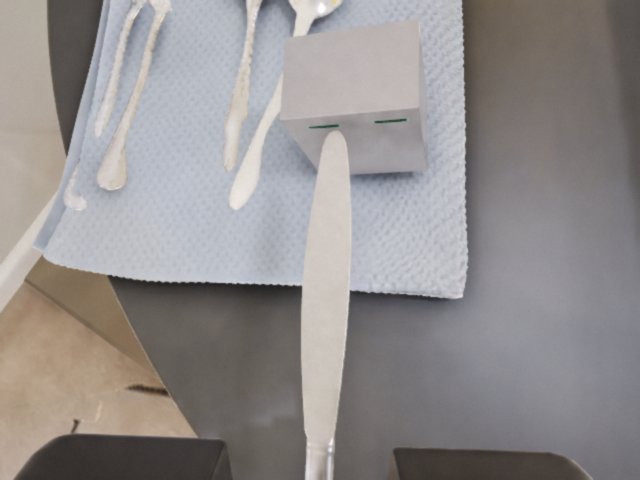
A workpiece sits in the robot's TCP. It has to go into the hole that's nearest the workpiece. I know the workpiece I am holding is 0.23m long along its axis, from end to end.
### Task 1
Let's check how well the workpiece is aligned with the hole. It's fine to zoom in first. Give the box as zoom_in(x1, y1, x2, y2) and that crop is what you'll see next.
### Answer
zoom_in(270, 80, 400, 210)
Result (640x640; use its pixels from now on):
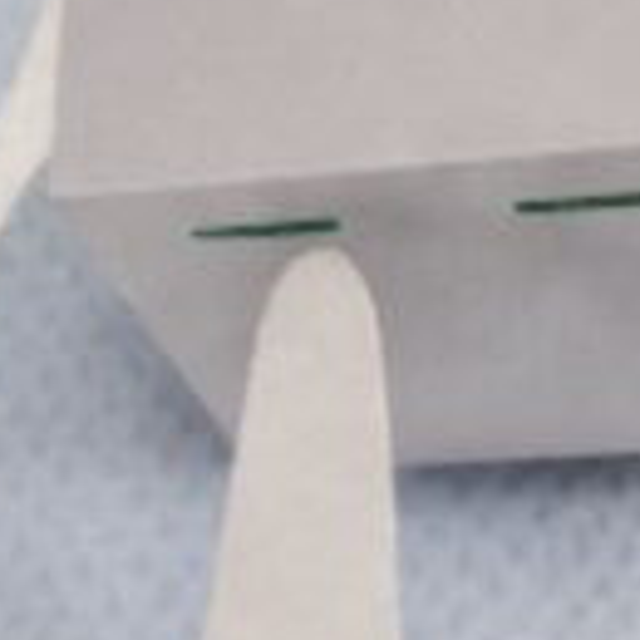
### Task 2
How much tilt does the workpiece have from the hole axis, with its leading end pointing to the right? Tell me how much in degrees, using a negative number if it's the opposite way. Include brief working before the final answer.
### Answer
Leading end at (321, 250)
20 mm back along its center line: (310, 481)
If it were straight, that would be at (309, 484)
The difference has a component of 0.7 px to the right
At about 12.71 px/mm, that's 0.7 / 12.71 = 0.1 mm
Its rear end leans asin(0.1 / 20) = 0° that way
=> 0
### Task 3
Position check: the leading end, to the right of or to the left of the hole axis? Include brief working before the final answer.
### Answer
Leading end at (321, 250), hole at (265, 230)
Gap along the axis ≈ 4.3 mm
Pushed straight in, it lands at (323, 202)
Its miss has a component of 56.0 px to the right
Scale that way ≈ 12.13 px/mm
Offset = 56.0 / 12.13 = 4.6 mm
=> Right
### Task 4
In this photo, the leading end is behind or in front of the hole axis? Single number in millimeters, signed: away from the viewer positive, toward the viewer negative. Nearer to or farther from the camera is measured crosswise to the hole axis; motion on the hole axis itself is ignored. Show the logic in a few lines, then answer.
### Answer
Leading end at (321, 250), hole at (265, 230)
Gap along the axis ≈ 4.3 mm
Pushed straight in, it lands at (323, 202)
Its miss has a component of 31.3 px toward the viewer
Scale that way ≈ 5.72 px/mm
Offset = 31.3 / 5.72 = 5.5 mm
=> -5.5
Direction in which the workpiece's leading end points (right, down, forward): [0.05, -0.97, 0.25]
